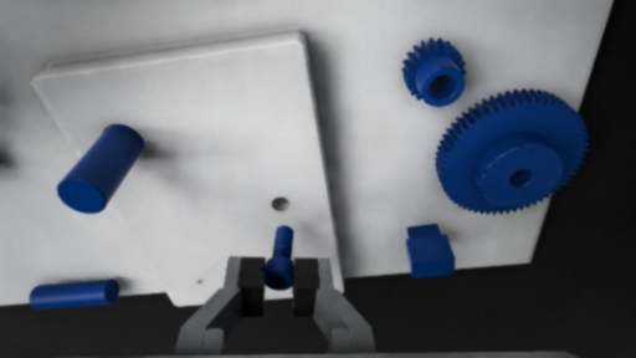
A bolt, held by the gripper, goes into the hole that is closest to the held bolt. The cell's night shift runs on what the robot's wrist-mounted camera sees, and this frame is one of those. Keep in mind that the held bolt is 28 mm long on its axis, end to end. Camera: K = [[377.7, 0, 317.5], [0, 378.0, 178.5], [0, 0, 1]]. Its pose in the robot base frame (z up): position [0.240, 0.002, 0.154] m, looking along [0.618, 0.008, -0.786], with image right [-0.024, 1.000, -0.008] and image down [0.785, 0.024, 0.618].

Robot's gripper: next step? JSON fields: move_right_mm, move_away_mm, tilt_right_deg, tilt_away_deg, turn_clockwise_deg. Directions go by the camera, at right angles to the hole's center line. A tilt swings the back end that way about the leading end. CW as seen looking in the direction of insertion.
{"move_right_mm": -3.2, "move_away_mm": -5.8, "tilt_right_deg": 1, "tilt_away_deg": 1, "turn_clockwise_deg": 0}

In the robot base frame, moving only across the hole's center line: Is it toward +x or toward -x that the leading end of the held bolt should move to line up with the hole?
-x

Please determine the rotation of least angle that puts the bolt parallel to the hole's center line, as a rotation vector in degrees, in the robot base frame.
[-1, 1, 0]

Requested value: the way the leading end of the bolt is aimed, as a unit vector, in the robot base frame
[0.02, 0.01, -1.00]
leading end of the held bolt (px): (285, 231)
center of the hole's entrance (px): (281, 204)
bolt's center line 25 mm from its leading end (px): (279, 274)
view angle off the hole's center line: 42°
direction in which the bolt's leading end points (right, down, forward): [0.02, -0.60, 0.80]
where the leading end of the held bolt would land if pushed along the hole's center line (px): (286, 214)
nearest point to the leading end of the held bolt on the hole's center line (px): (279, 221)
